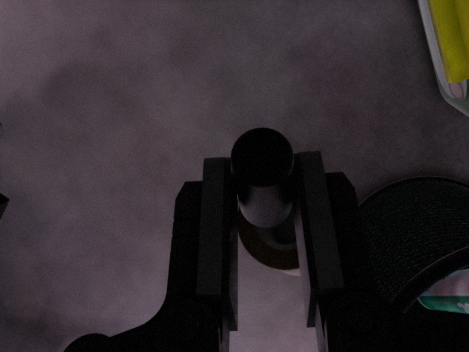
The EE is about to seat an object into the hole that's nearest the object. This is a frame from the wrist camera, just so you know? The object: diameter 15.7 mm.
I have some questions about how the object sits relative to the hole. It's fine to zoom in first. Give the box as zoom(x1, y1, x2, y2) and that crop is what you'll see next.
zoom(170, 120, 370, 320)
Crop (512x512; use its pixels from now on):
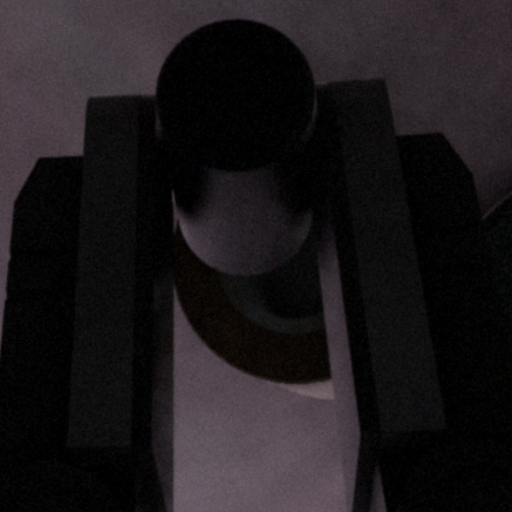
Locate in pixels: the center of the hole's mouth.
(293, 253)
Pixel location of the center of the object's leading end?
(244, 210)
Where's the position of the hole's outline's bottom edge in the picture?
(295, 318)
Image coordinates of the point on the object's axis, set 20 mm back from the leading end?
(241, 164)
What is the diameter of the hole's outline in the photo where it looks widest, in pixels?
129
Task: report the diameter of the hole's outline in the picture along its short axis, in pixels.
126
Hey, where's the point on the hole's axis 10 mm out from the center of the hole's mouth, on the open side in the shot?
(282, 240)
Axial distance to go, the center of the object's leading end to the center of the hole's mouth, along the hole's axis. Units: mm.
Can't tell exactly when looking along the axis: about 9 to 26 mm. A look from the side would settle it.
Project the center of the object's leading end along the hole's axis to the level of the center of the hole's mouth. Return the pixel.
(274, 241)
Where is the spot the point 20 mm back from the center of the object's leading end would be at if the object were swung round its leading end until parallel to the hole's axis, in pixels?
(209, 172)
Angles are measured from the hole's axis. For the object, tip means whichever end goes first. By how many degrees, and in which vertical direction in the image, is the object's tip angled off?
2° down
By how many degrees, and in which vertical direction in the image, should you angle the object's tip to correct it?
2° up
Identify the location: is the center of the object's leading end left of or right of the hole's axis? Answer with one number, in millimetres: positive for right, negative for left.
-3
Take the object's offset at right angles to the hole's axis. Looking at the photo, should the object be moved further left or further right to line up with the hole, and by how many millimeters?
Further right, 3 mm
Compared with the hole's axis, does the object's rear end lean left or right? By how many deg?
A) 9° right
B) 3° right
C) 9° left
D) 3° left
A
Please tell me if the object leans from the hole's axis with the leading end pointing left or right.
Left
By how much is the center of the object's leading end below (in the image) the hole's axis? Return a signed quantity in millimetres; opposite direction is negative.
-2
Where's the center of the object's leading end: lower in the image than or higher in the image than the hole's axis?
Higher
